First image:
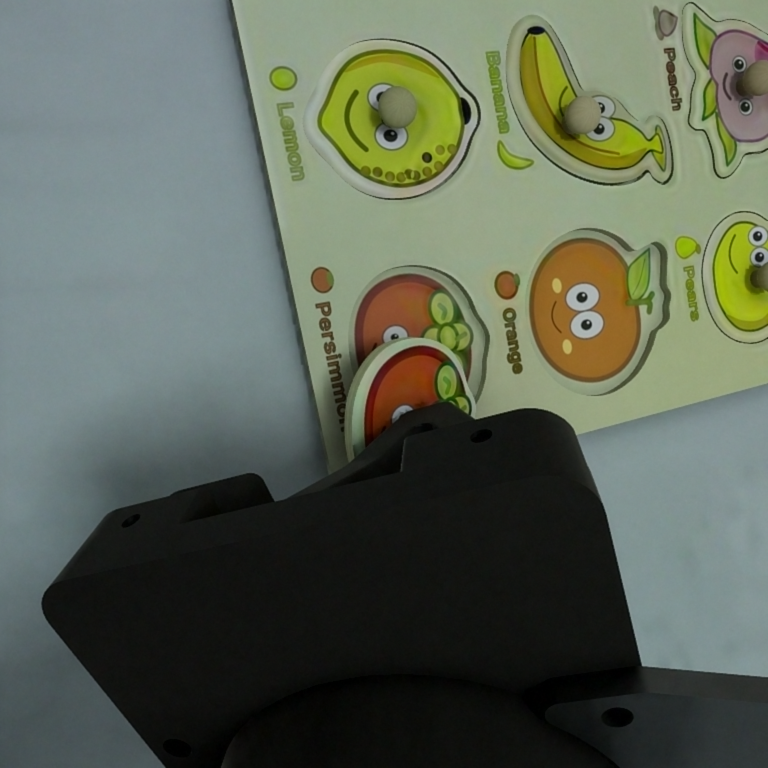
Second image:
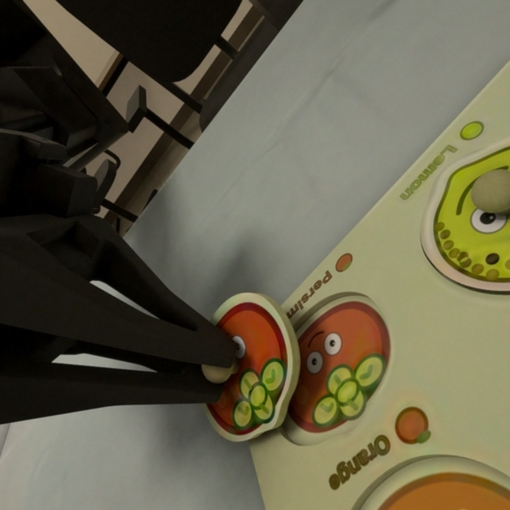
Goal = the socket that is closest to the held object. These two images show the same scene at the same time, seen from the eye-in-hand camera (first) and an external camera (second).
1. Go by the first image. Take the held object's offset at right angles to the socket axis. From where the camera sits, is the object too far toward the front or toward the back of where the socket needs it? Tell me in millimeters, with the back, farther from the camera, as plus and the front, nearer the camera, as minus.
-4.4 mm
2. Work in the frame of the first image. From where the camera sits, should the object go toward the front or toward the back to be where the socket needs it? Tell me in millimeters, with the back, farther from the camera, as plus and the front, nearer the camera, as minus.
+4.4 mm
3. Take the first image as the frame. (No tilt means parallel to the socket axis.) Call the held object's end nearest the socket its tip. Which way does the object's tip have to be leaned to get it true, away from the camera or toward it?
Away
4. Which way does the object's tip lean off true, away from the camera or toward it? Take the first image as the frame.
Toward
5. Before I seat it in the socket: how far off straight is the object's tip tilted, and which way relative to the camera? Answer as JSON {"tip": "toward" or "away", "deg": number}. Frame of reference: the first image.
{"tip": "toward", "deg": 21}
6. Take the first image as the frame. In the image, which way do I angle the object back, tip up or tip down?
Tip down
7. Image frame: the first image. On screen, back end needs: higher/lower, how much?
Higher, 3°
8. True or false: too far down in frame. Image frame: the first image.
True
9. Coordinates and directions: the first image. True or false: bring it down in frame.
False
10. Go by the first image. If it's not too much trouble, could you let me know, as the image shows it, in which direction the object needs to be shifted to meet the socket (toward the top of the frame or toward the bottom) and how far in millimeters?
Toward the top of the frame, 23.6 mm
